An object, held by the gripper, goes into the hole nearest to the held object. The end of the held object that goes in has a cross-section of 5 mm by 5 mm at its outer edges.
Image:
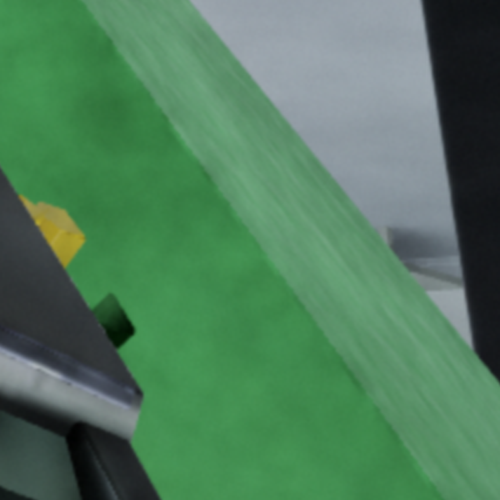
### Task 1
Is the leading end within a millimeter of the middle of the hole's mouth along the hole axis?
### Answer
No
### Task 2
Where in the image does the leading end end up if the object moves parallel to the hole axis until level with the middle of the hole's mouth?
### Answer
[130, 261]
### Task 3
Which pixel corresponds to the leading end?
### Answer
[64, 240]
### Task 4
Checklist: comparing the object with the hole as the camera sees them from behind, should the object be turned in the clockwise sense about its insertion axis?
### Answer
Yes
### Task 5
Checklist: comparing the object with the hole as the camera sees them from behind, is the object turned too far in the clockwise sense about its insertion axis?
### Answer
No
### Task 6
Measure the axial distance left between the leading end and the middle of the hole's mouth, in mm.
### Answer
15.4 mm
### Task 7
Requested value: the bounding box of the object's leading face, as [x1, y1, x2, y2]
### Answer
[41, 208, 88, 272]
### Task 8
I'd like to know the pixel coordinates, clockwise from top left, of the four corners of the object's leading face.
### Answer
[64, 208], [88, 239], [63, 272], [41, 241]
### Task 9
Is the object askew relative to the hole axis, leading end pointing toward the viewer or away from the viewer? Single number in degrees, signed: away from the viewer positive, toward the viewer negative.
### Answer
-7
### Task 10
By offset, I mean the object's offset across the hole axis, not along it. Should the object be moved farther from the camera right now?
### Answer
Yes
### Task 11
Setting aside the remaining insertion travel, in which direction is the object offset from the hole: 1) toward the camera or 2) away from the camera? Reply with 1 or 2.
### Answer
1
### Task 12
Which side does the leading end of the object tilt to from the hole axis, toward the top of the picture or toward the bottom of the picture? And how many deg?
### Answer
0 degrees
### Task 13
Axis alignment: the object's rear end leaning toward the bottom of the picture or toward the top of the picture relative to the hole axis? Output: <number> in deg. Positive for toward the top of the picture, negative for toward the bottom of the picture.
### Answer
0
